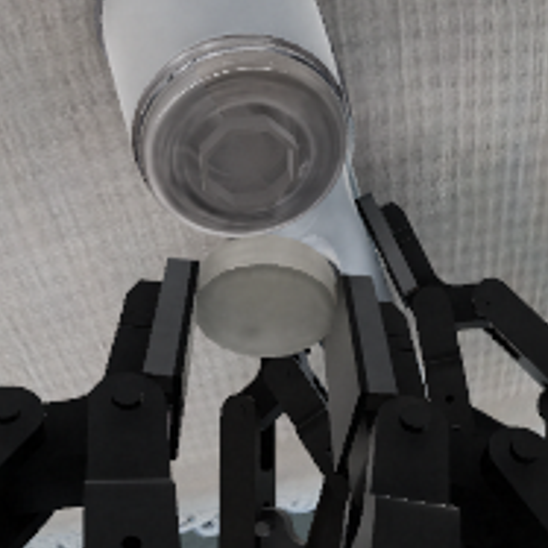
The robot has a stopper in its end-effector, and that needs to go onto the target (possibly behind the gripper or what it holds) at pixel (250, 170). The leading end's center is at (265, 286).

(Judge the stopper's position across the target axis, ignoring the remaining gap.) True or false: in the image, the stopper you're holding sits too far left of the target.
True
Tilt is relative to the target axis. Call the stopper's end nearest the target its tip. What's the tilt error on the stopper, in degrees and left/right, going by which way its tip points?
10° right
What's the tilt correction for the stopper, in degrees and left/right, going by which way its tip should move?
10° left
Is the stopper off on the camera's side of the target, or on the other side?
the other side
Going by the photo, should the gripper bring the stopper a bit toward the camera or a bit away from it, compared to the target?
A bit toward the camera, 11 mm.
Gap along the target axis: 2.9 cm
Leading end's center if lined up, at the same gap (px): (270, 244)
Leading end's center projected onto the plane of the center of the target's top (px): (247, 209)
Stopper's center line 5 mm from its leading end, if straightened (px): (269, 301)
